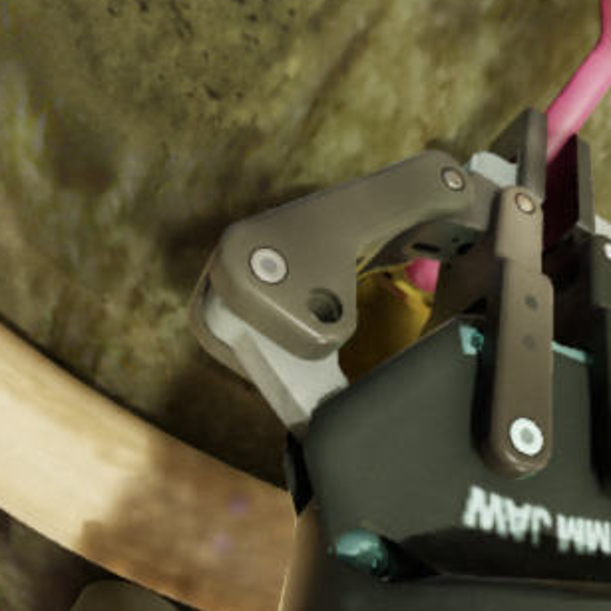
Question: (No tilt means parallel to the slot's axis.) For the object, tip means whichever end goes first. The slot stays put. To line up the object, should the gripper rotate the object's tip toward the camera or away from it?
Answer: Rotate the tip 12° toward the camera.
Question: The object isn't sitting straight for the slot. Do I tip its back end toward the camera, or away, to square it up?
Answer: Away
